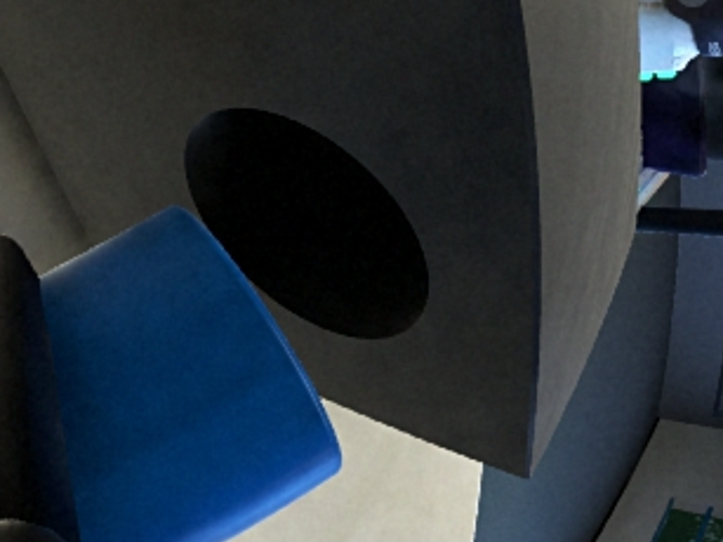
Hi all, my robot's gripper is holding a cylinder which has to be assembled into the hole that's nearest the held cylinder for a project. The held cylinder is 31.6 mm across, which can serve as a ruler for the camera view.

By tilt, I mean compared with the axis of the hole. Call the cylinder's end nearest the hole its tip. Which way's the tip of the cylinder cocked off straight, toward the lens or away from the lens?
Toward

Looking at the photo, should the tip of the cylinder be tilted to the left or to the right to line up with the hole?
To the left.

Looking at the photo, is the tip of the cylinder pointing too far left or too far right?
It's pointing too far right.

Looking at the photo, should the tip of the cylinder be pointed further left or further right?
It should be pointed further left.

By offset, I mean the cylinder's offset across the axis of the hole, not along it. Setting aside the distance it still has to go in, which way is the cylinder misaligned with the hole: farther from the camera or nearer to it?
Nearer

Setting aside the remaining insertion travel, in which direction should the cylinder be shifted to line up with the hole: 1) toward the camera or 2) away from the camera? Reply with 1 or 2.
2

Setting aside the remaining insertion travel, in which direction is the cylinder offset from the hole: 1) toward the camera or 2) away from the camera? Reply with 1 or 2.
1

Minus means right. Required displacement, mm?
4.4 mm
